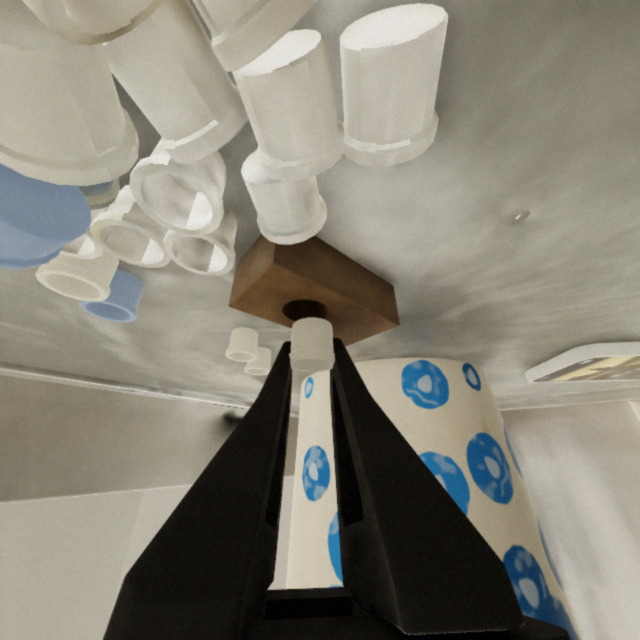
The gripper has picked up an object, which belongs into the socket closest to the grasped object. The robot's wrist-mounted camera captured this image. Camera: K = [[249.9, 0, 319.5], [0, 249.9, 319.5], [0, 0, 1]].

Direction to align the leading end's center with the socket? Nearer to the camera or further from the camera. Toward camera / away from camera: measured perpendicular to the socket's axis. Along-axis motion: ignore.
Nearer
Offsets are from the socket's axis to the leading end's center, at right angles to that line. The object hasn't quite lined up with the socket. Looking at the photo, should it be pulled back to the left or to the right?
It should be pulled back to the left.
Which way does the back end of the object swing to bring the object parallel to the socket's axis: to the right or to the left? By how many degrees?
1° left
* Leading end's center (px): (312, 326)
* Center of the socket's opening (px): (305, 311)
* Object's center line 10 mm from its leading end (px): (312, 348)
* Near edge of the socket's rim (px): (305, 299)
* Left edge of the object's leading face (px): (292, 325)
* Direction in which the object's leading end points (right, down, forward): [-0.01, -0.88, 0.47]
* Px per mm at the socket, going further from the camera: 1.3
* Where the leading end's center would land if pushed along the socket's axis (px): (312, 322)
